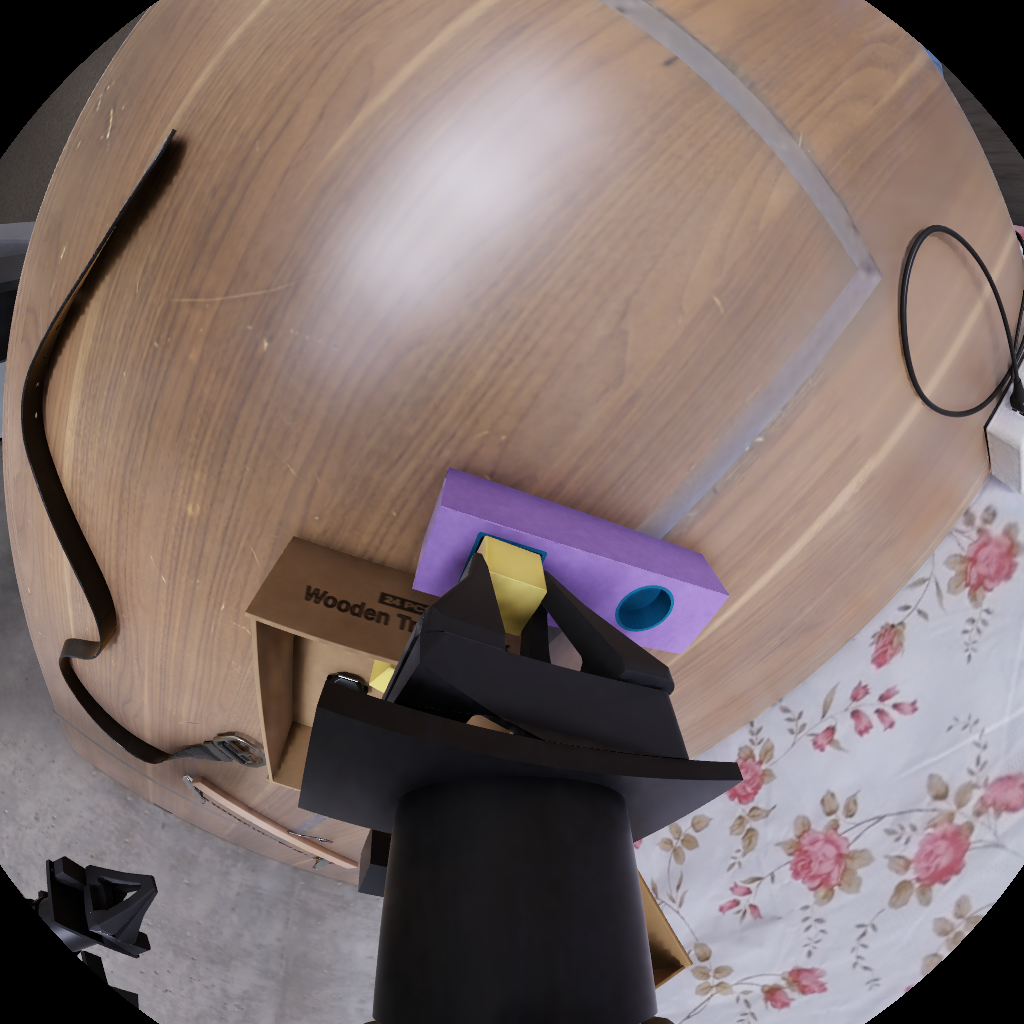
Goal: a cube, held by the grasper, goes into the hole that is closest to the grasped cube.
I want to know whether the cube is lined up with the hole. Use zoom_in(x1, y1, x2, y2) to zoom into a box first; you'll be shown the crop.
zoom_in(430, 480, 570, 620)
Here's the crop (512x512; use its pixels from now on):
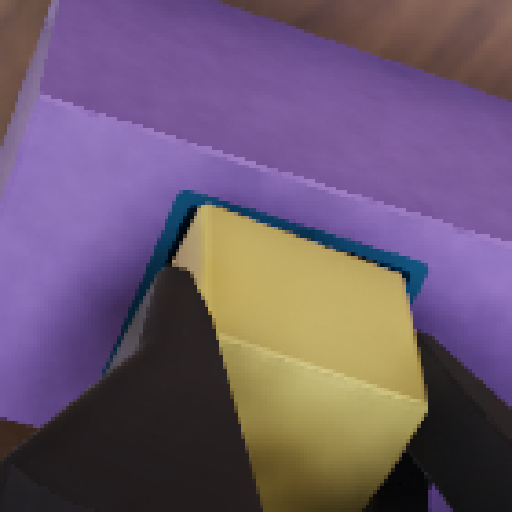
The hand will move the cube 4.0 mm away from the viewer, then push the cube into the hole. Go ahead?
No. Roll the cube 3.6° anticlockwise, as seen from its rear end. Then make that move, and guide it straight in.
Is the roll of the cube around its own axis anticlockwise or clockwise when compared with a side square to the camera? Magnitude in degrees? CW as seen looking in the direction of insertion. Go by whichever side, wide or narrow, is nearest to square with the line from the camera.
Clockwise, 27.3°
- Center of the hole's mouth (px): (260, 329)
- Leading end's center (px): (259, 320)
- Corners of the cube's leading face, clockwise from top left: (202, 198), (406, 272), (311, 430), (118, 366)
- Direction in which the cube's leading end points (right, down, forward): [-0.06, -0.47, 0.88]
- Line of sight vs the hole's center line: 37.0°
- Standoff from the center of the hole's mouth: 3.6 mm
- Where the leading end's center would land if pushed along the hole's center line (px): (259, 303)
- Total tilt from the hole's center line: 1.3°
